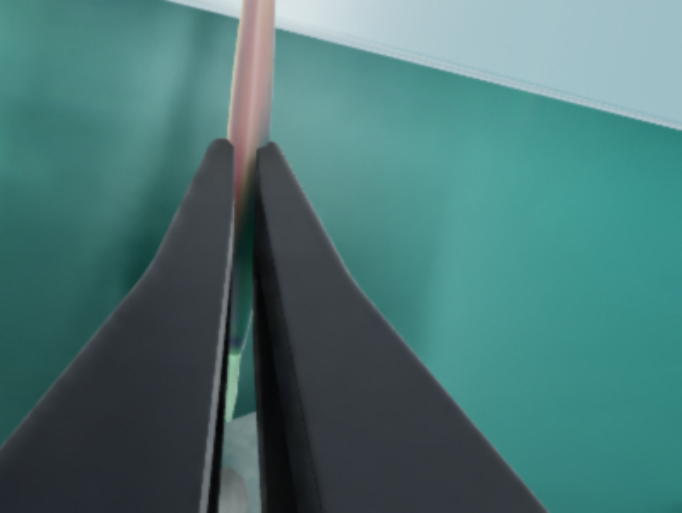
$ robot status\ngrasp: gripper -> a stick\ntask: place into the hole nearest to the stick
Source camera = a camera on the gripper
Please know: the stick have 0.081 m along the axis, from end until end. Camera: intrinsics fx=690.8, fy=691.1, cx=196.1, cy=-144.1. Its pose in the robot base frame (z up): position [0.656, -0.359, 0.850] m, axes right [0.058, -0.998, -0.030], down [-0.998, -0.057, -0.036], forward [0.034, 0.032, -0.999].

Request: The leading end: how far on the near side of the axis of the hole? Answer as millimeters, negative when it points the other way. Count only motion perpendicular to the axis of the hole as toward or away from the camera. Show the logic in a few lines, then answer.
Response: Leading end at [228, 419], hole at [223, 494]
Gap along the axis ≈ 11.6 mm
Pushed straight in, it lands at [223, 471]
Its miss has a component of 22.9 px to the far side
Scale that way ≈ 7.24 px/mm
Offset = 22.9 / 7.24 = 3.2 mm
Final answer: -3.2
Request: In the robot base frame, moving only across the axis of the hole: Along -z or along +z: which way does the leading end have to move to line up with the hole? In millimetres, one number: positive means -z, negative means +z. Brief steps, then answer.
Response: Move right ≈ 0.3 mm, along [-0.03, -1.00, 0.08]
Move to the far side ≈ -3.2 mm, along [0.32, -0.08, -0.94]
z: 0.3 × 0.08 + -3.2 × -0.94 = 3.0 mm
Final answer: -3.0
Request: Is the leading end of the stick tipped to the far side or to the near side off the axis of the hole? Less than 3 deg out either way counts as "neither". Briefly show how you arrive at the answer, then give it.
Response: If it were straight, the stick would be seen about 34° from end-on
It's seen about 42° from end-on
Its back end leans 42 - 34 = 8° to the far side, so its leading end points to the near side
Final answer: near side
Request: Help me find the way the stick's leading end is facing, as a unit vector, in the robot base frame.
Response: [-0.98, 0.01, -0.19]
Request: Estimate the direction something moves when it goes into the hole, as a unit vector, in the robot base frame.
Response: [-0.95, 0.00, -0.32]
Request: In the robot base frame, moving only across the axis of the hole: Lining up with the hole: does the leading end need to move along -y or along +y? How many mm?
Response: 0.0 mm
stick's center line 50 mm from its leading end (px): [250, 122]
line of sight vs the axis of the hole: 31 deg
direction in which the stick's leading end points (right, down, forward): [-0.06, 0.99, 0.16]
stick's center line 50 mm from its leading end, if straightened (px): [249, 151]
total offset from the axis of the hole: 3.2 mm
